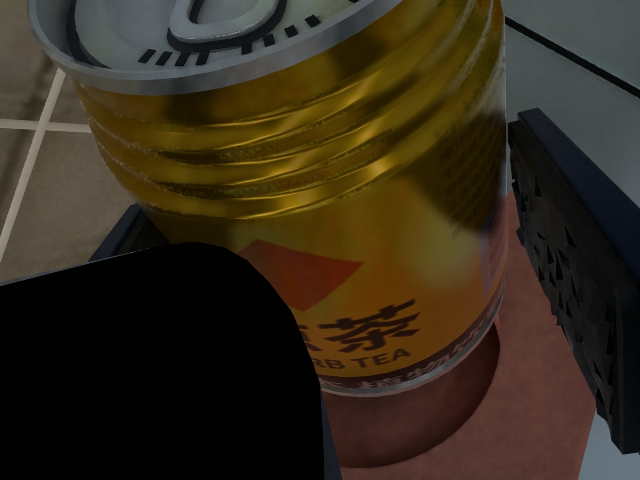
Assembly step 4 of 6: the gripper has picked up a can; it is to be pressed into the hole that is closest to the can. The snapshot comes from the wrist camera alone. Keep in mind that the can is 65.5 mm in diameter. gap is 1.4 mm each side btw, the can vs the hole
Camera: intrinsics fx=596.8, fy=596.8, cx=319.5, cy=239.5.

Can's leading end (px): (370, 269)
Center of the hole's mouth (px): (363, 331)
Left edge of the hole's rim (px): (240, 378)
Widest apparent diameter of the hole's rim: 266 px
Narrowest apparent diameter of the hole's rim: 237 px
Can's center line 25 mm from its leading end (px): (348, 212)
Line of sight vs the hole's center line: 28.8°
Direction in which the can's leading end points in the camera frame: [0.26, 0.54, 0.80]
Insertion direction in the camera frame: [0.25, 0.57, 0.78]
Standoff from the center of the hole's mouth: 13.5 mm
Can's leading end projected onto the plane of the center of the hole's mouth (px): (379, 296)

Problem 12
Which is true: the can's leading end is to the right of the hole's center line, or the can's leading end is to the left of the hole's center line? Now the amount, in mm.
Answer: Right, 7.4 mm

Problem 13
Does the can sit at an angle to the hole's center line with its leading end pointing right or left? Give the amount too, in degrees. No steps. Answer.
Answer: Right, 1.0°

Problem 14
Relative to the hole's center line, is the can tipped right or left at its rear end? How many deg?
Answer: Left, 1.0°

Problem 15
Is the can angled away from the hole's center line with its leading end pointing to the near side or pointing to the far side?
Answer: Far side

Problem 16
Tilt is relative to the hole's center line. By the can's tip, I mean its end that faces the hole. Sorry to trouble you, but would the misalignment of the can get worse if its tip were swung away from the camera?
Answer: Yes

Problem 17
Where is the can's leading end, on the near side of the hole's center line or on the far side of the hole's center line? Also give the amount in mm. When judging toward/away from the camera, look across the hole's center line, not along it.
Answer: Far side, 8.1 mm

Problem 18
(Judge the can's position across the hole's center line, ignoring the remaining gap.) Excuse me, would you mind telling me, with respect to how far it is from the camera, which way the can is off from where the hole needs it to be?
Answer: Too far from the camera
